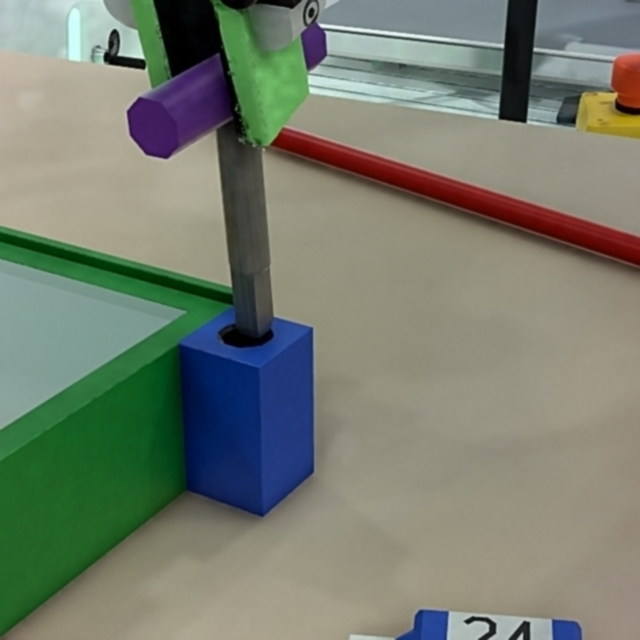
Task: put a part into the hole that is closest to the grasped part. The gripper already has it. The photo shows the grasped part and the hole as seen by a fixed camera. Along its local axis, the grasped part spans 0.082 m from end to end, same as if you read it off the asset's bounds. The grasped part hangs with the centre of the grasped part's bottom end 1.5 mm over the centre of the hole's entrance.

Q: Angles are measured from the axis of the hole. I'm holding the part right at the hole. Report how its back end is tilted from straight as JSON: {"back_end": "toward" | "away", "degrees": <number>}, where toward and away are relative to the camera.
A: {"back_end": "toward", "degrees": 3.4}

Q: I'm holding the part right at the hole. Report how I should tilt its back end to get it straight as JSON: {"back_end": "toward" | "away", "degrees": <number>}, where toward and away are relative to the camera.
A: {"back_end": "away", "degrees": 3.4}

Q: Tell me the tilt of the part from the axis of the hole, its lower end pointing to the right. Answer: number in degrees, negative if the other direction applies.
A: 3.2

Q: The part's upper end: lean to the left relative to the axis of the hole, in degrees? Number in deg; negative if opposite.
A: 3.2

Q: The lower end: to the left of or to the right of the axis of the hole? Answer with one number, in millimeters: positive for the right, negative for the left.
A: 3

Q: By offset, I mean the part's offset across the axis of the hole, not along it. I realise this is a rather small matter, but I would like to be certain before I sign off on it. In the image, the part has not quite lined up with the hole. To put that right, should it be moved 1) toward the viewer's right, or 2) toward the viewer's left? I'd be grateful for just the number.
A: 2
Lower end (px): (255, 331)
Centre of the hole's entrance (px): (245, 334)
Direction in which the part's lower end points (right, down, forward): [0.05, 0.87, 0.50]
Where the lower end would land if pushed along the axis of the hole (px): (255, 336)
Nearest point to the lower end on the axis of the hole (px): (245, 329)
